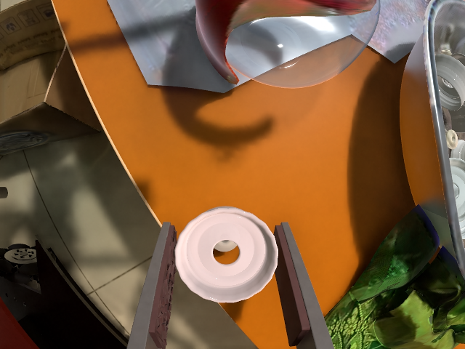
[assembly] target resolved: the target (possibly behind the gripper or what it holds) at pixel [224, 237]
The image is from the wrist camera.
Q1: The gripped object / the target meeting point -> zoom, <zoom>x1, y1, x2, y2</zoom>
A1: <zoom>160, 190, 290, 320</zoom>
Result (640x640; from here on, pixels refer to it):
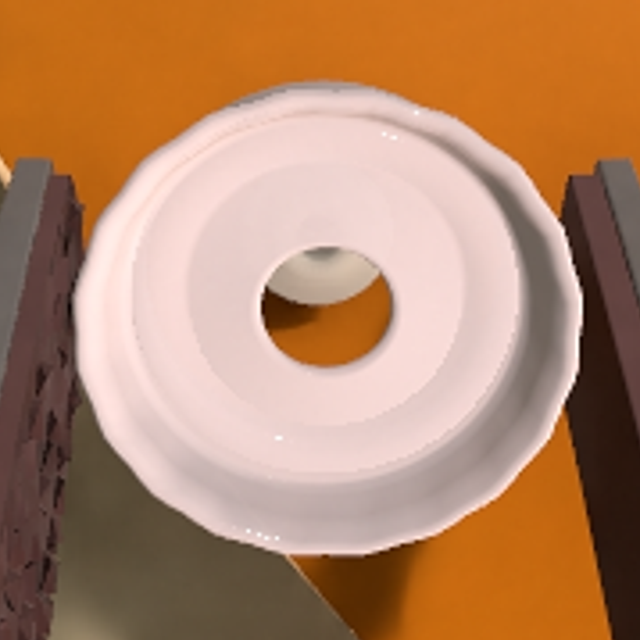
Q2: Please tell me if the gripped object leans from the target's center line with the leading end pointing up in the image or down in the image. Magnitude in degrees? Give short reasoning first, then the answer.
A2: Leading end at [322, 265]
20 mm back along its center line: [327, 330]
If it were straight, that would be at [326, 321]
The difference has a component of 9.6 px down in the image
At about 10.0 px/mm, that's 9.6 / 10.0 = 1.0 mm
Its back end leans asin(1.0 / 20) = 3° that way, so its leading end points up in the image
Answer: up, 3°
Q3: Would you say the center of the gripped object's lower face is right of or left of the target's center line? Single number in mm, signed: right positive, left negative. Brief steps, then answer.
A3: Leading end at [322, 265], target at [317, 234]
Gap along the axis ≈ 1.2 mm
Pushed straight on, it lands at [322, 262]
Its miss has a component of 4.9 px right
Scale that way ≈ 9.05 px/mm
Offset = 4.9 / 9.05 = 0.5 mm
Answer: 0.5
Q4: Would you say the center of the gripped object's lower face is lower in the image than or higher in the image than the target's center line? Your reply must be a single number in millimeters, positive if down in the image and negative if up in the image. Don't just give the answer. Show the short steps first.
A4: Leading end at [322, 265], target at [317, 234]
Gap along the axis ≈ 1.2 mm
Pushed straight on, it lands at [322, 262]
Its miss has a component of 27.9 px down in the image
Scale that way ≈ 8.65 px/mm
Offset = 27.9 / 8.65 = 3.2 mm
Answer: 3.2
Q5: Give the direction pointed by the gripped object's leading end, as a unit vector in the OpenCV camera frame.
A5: [-0.05, -0.02, 1.00]
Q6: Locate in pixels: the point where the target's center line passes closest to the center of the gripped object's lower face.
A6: [317, 237]
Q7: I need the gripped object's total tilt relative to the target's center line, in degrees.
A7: 3°
